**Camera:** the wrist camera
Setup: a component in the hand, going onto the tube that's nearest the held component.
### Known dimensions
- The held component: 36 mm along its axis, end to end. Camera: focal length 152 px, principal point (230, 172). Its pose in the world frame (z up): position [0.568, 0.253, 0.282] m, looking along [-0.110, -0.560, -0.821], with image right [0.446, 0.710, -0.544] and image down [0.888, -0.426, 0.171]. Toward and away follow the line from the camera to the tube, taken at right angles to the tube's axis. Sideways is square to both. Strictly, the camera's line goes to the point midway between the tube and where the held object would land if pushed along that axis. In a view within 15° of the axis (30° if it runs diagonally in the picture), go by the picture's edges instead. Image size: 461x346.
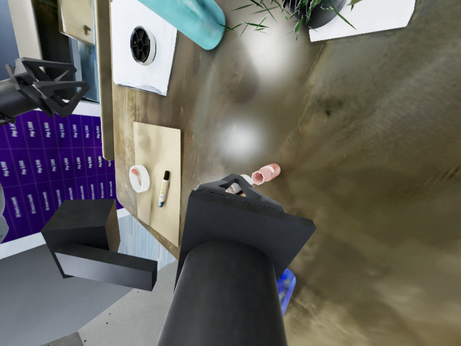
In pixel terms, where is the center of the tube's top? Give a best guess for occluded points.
(257, 178)

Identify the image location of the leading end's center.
(245, 184)

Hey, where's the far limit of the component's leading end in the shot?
(238, 187)

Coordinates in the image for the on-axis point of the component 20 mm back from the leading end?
(235, 188)

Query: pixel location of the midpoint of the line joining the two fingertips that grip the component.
(234, 185)

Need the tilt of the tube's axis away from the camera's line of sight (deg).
26.1

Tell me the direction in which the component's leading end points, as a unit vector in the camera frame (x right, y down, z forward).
[0.65, -0.22, 0.73]

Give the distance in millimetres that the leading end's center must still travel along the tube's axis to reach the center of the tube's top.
Can't tell exactly at this size: about 15 to 39 mm. A closer look would settle it.

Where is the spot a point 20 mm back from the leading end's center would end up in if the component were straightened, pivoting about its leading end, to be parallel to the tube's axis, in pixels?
(237, 188)

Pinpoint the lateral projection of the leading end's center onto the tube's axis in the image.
(246, 183)

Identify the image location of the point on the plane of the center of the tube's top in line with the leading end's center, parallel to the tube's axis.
(256, 178)

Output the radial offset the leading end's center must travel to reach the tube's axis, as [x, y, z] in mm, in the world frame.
[0.1, 1.9, 0.0]

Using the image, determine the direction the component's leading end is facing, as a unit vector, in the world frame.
[0.01, 0.15, -0.99]

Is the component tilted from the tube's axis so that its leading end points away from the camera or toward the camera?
Toward

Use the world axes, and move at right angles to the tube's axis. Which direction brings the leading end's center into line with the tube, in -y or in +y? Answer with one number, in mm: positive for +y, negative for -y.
1.9
